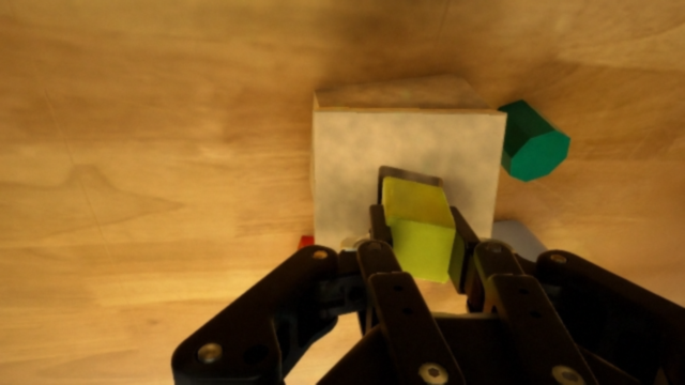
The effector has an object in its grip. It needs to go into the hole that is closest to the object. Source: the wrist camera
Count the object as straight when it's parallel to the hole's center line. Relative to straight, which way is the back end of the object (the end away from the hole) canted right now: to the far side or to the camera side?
Far side
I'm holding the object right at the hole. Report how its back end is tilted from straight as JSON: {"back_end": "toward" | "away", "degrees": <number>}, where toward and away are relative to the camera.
{"back_end": "away", "degrees": 13}
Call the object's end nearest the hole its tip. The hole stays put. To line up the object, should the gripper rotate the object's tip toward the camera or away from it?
Rotate the tip 13° away from the camera.
